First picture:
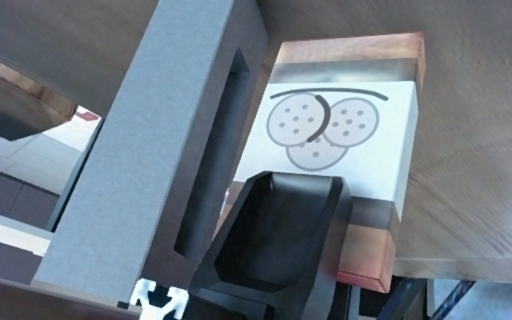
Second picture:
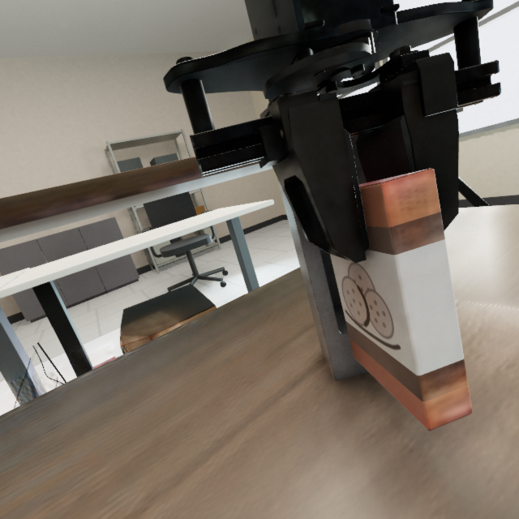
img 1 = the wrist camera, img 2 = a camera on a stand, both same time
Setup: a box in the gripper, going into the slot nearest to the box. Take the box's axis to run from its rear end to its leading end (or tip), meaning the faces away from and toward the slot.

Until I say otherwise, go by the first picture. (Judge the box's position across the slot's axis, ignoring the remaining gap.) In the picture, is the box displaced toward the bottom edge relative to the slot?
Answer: No
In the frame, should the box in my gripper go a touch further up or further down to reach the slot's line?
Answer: down
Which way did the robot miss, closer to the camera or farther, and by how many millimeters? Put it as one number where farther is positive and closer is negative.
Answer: +1.6 mm
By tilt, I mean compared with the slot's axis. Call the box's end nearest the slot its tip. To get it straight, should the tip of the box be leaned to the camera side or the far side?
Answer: Lean it 9° to the camera side.
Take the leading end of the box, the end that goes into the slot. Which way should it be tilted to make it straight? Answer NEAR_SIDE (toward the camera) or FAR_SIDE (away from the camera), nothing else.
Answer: NEAR_SIDE
